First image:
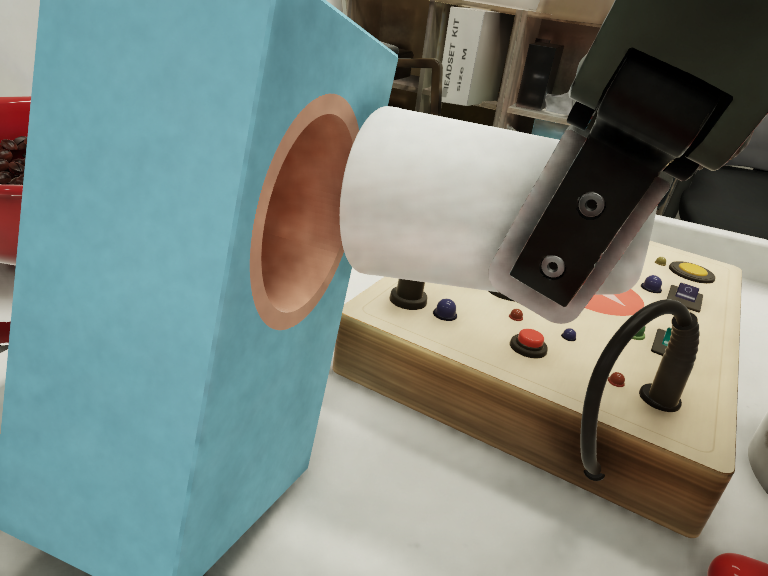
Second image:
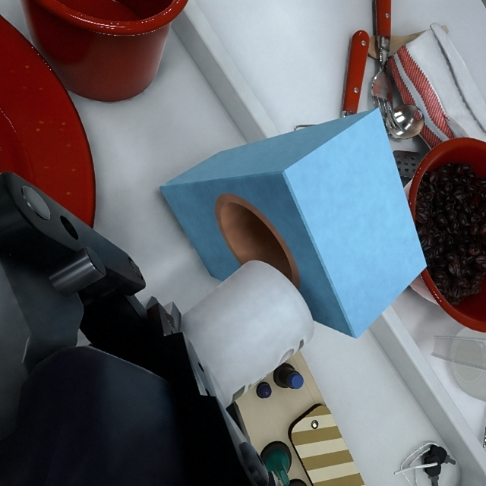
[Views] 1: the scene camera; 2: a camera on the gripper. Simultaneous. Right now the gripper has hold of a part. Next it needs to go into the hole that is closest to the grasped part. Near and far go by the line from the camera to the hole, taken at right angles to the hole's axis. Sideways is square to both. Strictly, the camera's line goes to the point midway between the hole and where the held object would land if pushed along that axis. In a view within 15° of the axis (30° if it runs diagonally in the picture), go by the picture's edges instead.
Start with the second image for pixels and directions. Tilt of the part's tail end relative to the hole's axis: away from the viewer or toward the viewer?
toward
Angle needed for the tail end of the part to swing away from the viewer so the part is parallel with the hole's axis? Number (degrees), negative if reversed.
7
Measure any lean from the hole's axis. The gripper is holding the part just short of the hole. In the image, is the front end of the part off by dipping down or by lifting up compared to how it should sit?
down
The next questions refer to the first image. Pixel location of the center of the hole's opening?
(314, 216)
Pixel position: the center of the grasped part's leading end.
(377, 192)
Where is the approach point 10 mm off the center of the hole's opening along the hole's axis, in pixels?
(352, 226)
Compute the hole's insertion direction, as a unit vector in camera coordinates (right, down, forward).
[-0.93, -0.28, 0.25]
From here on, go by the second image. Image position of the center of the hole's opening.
(253, 247)
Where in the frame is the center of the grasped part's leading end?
(275, 302)
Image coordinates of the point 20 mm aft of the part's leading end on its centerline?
(243, 328)
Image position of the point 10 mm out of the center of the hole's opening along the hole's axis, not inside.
(237, 260)
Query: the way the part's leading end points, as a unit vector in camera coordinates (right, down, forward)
[0.74, -0.48, 0.48]
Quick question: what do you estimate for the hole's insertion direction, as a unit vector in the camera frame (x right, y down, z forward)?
[0.75, -0.55, 0.38]
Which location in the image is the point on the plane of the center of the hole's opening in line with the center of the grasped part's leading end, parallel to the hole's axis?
(285, 294)
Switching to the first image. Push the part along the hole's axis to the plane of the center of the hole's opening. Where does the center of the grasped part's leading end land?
(356, 186)
